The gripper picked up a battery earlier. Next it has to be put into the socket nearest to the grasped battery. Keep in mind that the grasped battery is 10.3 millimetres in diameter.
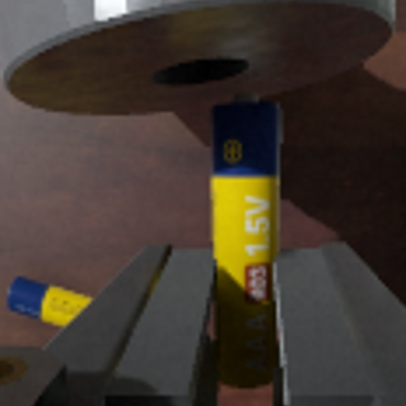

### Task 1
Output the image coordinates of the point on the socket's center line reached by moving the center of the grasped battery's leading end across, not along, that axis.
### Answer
[203, 95]
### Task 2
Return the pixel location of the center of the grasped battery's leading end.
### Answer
[245, 93]
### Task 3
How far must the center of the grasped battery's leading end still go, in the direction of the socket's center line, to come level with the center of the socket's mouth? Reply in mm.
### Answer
2.9 mm
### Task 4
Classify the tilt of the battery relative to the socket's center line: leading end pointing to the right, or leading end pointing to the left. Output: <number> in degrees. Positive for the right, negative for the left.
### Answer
7
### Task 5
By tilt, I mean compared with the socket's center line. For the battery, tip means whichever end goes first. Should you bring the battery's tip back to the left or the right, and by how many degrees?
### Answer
The left, 7°
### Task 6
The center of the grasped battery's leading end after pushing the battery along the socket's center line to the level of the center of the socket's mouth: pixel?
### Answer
[243, 71]
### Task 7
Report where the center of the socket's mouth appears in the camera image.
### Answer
[200, 72]
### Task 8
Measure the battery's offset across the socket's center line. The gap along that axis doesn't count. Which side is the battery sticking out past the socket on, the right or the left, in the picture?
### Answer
right
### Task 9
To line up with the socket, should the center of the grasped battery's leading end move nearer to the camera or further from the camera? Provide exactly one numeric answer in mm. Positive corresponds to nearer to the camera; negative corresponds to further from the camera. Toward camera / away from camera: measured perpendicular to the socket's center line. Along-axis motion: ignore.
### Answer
3.4
